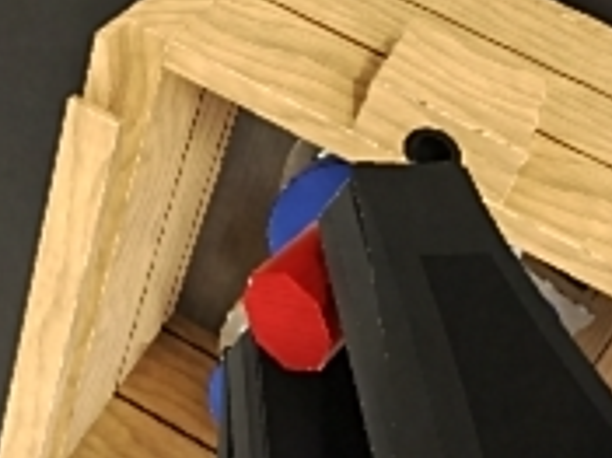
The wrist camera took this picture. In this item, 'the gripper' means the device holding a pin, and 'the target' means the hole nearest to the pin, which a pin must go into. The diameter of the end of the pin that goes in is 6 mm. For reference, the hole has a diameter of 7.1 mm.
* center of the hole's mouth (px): (432, 153)
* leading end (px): (447, 168)
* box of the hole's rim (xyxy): [412, 135, 451, 170]
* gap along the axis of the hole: 1.9 mm
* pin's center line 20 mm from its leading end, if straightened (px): (416, 244)
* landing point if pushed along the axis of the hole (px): (449, 162)
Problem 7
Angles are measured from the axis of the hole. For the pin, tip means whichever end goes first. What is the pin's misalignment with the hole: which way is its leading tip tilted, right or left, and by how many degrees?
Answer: Right, 15.3 degrees
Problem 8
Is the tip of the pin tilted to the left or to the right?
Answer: The tip is tilted to the right.
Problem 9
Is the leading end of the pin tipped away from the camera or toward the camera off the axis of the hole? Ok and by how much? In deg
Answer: away, 1.2 degrees
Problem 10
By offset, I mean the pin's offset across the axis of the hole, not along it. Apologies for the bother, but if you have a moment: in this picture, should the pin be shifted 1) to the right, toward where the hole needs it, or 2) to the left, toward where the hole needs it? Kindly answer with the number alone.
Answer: 2
